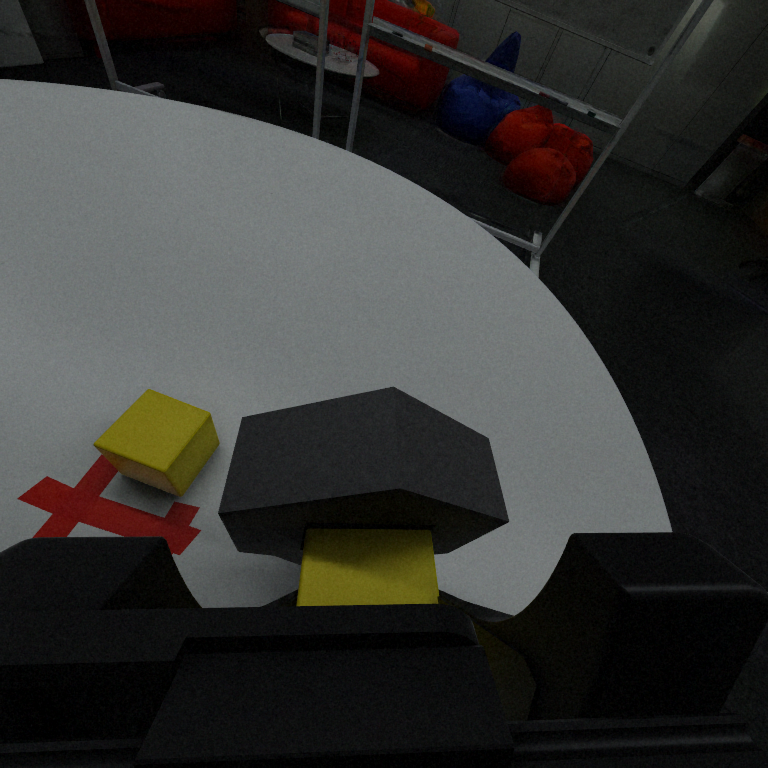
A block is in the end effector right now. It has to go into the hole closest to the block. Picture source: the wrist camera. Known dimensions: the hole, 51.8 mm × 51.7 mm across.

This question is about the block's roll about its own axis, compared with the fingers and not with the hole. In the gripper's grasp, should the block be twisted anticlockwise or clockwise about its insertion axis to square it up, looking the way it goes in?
Anticlockwise

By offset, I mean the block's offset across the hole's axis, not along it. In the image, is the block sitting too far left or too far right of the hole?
Right

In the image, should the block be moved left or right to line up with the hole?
Left

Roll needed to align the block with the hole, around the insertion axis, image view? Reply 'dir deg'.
cw 4.5

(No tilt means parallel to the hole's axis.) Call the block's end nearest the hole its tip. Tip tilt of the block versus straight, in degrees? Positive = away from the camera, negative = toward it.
+8.1°

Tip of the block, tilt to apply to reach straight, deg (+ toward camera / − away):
8.1°
